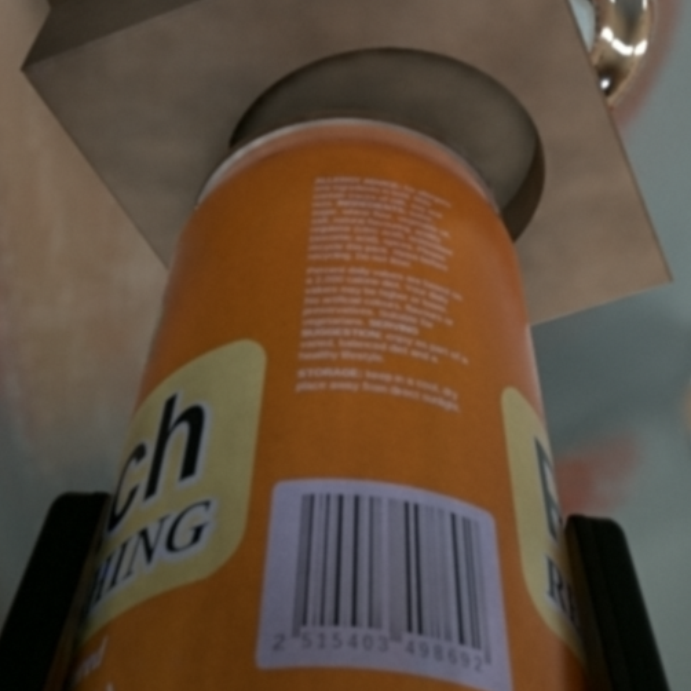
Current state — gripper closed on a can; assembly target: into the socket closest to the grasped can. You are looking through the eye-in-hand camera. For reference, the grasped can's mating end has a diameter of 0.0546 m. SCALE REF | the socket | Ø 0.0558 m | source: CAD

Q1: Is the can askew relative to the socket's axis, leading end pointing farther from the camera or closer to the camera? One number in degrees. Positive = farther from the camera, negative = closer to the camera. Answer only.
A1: 1

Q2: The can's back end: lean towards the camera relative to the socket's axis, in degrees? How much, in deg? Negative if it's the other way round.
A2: 1

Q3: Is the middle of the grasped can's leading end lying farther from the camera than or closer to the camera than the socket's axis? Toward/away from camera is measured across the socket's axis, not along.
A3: Farther

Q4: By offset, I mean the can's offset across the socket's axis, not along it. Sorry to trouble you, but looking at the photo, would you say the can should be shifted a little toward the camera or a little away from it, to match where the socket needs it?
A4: toward

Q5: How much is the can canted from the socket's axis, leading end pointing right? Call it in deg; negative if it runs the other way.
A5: 1
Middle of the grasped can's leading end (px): (347, 232)
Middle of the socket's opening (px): (385, 182)
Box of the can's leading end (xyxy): [193, 107, 502, 340]
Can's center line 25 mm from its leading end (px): (343, 349)
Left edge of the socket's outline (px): (223, 186)
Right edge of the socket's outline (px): (545, 178)
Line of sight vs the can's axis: 43°
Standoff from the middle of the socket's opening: 5 mm
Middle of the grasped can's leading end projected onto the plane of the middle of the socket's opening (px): (347, 211)
